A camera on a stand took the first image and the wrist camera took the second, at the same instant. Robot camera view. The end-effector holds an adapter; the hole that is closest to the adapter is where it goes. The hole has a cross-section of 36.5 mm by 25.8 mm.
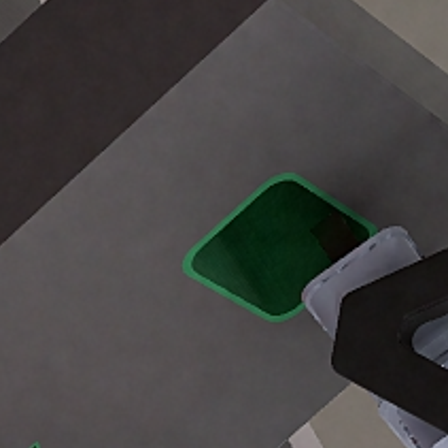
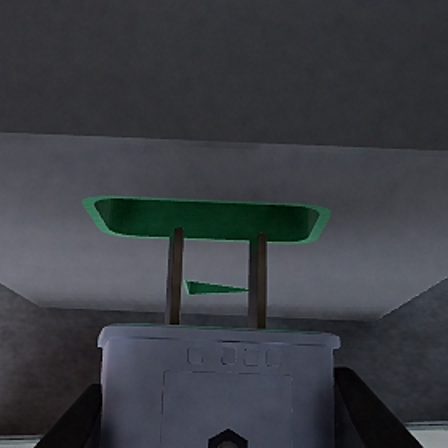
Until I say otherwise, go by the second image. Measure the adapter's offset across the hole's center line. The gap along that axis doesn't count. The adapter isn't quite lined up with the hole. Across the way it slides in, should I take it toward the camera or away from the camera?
away
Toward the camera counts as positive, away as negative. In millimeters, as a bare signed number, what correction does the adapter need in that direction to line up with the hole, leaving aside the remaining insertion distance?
-9.7
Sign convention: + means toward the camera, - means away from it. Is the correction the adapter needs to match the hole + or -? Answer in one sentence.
The correction is -.
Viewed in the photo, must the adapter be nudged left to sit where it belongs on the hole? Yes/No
Yes
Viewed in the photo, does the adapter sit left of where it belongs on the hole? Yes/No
No
